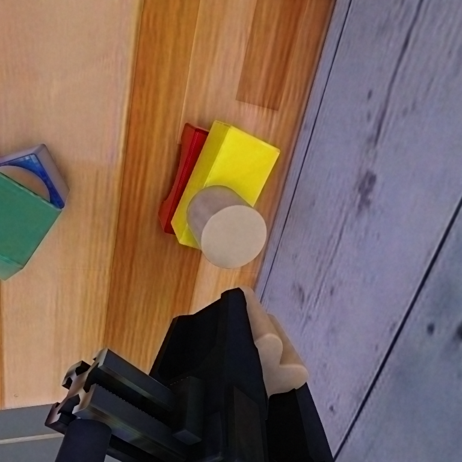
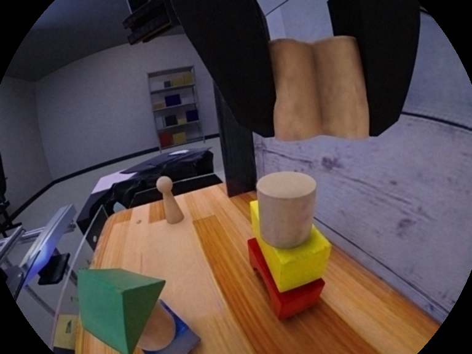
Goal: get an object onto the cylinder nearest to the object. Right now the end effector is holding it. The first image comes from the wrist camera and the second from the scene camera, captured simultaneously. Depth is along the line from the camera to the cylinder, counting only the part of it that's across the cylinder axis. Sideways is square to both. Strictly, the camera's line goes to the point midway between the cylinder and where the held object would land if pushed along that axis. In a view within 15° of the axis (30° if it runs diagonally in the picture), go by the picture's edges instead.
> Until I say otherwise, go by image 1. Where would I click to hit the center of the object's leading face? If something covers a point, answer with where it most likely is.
(234, 326)

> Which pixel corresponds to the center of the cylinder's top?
(235, 238)

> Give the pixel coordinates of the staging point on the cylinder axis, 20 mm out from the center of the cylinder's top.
(253, 262)

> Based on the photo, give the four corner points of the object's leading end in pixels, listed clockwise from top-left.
(182, 328), (244, 280), (282, 324), (226, 366)

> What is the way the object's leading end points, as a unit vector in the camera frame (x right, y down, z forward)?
[-0.26, -0.39, 0.88]

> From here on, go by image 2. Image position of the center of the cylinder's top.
(286, 182)

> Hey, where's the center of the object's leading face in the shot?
(318, 129)

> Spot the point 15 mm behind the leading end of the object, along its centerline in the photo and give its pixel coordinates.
(313, 80)

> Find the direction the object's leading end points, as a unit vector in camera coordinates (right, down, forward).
[0.18, 0.90, 0.40]

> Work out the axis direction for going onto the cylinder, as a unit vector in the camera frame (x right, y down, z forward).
[0.12, 0.92, 0.38]

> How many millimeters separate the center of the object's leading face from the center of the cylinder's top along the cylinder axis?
26.8 mm

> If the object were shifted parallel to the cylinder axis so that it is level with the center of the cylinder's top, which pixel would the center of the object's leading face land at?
(314, 205)

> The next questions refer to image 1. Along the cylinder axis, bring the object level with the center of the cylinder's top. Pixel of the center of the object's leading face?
(214, 285)

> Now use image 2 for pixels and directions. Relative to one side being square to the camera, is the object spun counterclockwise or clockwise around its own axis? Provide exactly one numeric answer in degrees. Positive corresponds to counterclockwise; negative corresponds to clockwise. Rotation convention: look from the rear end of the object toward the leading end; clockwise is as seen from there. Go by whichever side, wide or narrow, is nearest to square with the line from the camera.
+8

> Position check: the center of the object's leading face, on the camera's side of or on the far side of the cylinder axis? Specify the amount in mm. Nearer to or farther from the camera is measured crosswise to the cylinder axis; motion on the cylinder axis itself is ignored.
19.0 mm to the camera's side

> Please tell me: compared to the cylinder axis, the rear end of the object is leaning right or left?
left

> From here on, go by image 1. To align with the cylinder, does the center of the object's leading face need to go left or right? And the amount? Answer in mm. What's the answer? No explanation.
17.5 mm right

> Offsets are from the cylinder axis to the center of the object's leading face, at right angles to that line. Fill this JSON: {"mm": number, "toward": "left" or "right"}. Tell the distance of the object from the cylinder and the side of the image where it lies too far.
{"mm": 17.5, "toward": "left"}

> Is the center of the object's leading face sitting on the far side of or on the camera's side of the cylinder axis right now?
far side
